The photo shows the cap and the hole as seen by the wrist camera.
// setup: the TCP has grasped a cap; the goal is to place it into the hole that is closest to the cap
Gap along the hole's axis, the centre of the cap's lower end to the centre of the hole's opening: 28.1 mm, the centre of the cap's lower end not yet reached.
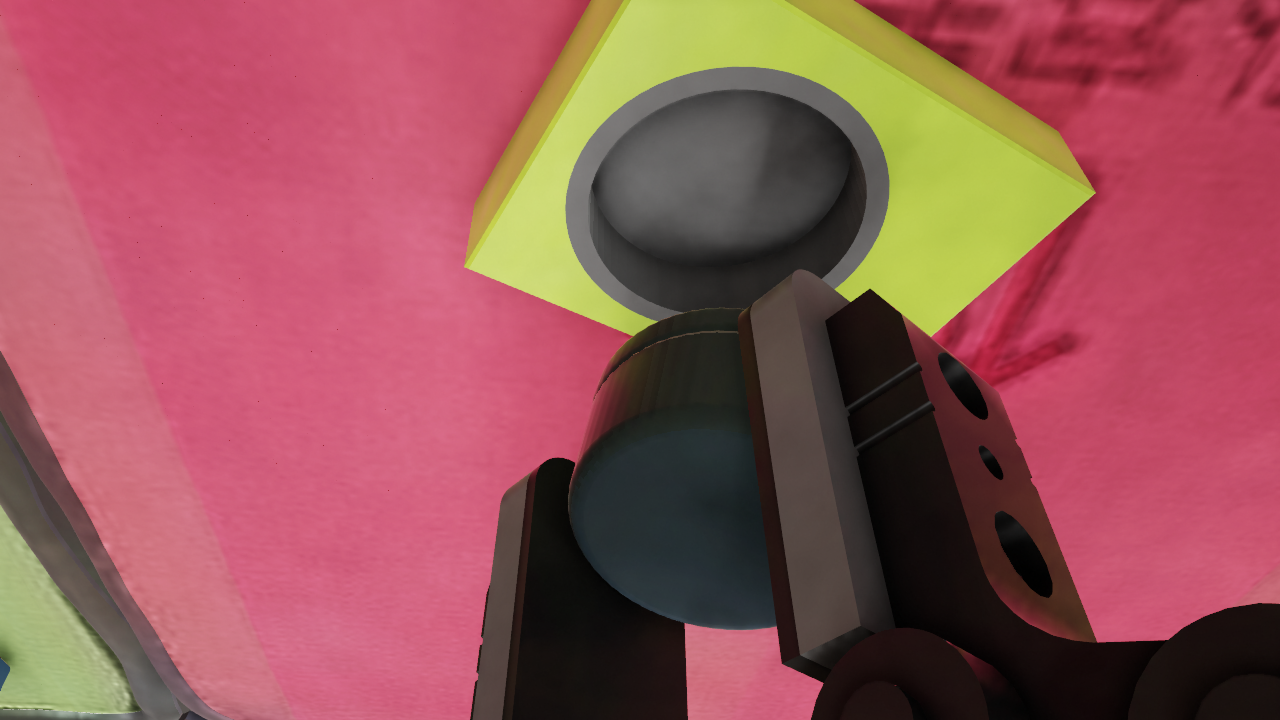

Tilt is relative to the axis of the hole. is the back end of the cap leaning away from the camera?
no

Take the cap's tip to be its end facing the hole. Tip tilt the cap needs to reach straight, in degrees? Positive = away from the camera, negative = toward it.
-12°

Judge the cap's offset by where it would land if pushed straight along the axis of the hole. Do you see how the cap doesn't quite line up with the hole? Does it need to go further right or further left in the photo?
It needs to go further right.

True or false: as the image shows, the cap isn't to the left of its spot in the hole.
False

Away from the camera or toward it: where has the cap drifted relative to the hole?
Away from it

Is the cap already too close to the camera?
No

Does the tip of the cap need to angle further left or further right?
Further left

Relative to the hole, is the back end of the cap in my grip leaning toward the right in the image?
No
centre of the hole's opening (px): (726, 214)
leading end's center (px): (732, 423)
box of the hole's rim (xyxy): [587, 89, 866, 315]
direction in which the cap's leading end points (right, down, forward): [0.17, -0.58, 0.79]
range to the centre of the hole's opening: 12.0 cm
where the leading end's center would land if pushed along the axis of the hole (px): (713, 263)
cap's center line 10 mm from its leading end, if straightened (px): (741, 495)
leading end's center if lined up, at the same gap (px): (749, 374)
